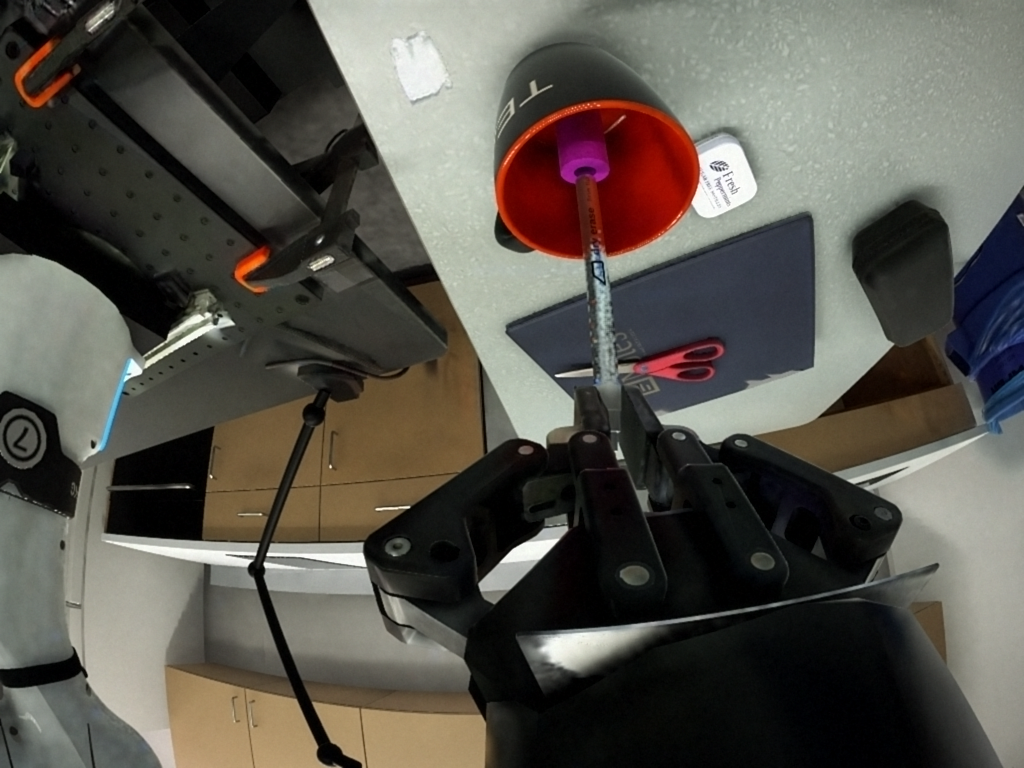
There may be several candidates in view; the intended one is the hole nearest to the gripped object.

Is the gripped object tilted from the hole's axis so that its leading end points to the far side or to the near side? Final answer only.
far side

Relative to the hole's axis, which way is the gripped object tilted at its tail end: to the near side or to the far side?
near side

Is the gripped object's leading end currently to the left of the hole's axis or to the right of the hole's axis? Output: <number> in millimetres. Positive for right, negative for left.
-0.3

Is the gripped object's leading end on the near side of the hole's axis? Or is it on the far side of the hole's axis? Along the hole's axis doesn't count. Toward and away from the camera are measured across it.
near side

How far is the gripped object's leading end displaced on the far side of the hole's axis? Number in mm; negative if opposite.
-2.5

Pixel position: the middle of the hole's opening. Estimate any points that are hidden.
(585, 172)

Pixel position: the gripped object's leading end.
(585, 179)

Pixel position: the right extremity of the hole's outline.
(596, 171)

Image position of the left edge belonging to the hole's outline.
(574, 173)

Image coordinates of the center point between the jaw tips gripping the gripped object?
(606, 411)

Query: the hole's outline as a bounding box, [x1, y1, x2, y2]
[574, 166, 596, 178]

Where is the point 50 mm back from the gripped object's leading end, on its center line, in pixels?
(596, 272)

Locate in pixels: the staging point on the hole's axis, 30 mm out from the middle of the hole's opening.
(591, 228)

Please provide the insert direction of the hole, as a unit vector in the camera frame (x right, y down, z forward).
[-0.04, -0.99, 0.09]

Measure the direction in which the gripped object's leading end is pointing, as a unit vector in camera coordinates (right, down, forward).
[-0.02, -0.97, 0.24]

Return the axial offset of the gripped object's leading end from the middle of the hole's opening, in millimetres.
5.6 mm

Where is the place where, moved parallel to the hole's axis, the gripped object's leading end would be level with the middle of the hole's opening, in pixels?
(584, 169)

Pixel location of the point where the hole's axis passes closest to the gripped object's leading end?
(586, 182)

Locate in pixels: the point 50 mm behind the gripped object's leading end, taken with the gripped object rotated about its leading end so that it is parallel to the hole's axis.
(596, 279)
